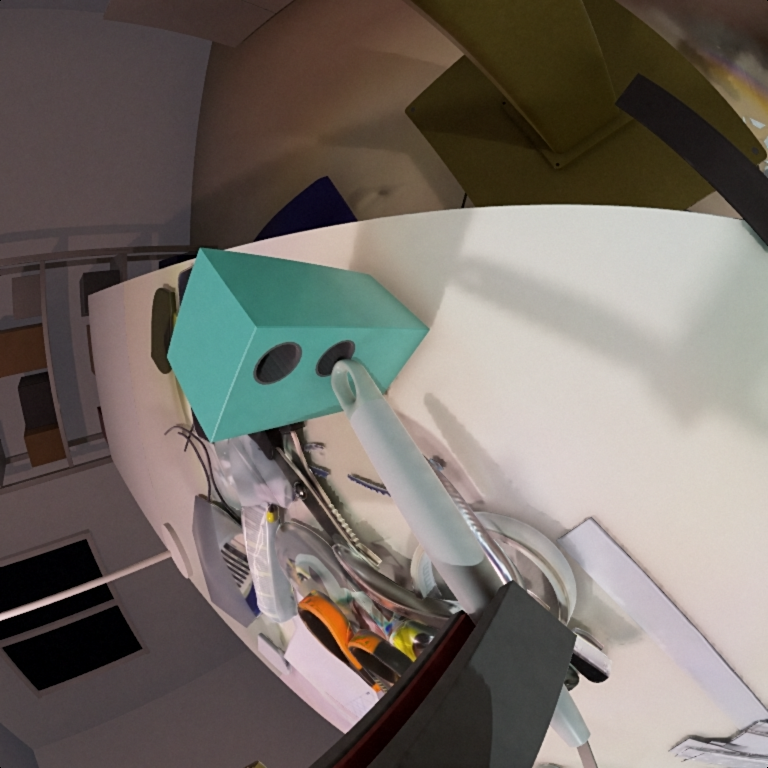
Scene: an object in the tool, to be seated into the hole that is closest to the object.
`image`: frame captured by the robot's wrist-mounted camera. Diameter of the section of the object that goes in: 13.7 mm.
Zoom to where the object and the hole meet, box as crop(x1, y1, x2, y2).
crop(300, 340, 470, 510)
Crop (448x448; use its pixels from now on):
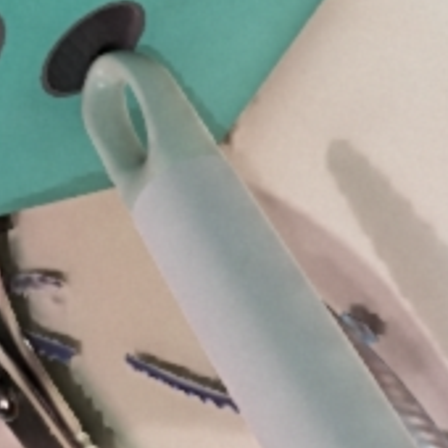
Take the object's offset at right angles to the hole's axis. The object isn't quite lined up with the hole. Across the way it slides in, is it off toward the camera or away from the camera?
away
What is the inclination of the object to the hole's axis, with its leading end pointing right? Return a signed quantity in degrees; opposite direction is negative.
+7.7
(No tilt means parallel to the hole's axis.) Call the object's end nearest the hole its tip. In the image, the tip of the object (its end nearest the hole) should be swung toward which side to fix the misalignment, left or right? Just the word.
left
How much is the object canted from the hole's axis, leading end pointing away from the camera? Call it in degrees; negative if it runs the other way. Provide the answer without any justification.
+15.4
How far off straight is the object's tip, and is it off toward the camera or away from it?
15.4°, away from the camera
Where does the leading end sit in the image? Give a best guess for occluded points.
[105, 65]
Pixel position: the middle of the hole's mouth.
[94, 49]
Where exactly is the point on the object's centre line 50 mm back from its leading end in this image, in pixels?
[287, 365]
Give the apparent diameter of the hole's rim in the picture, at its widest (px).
115 px
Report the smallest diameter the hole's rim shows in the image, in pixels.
56 px
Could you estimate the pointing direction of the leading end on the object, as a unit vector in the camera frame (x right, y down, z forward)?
[-0.45, -0.66, 0.60]
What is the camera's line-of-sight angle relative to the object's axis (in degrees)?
47.1°
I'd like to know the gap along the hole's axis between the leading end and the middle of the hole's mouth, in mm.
2.0 mm
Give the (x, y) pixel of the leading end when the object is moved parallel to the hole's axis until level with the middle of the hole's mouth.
[97, 55]
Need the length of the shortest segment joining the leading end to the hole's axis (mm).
1.9 mm
